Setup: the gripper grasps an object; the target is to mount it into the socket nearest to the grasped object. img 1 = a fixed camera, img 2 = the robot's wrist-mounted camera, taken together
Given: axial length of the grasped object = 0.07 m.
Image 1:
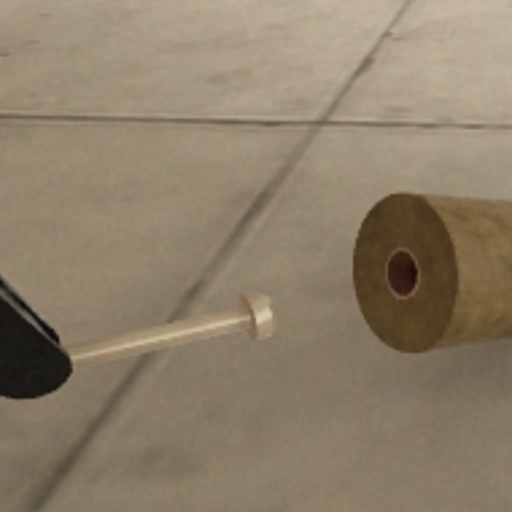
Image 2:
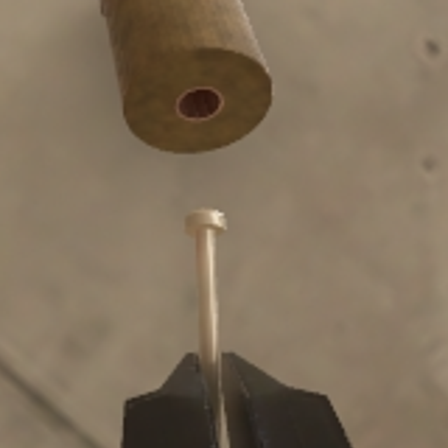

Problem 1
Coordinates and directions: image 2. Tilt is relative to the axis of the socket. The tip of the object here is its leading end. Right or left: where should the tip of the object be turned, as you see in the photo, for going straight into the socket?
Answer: left
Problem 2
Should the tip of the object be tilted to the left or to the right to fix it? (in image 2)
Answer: The tip should be tilted to the left.
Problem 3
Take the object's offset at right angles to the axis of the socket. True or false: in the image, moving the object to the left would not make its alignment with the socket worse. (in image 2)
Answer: False
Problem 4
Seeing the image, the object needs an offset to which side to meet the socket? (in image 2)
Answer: The right
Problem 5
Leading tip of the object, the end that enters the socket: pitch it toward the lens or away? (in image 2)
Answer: Away
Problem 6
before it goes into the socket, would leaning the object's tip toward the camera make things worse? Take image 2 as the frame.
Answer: yes
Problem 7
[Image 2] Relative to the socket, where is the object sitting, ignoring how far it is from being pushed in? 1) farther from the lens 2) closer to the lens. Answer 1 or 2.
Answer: 1
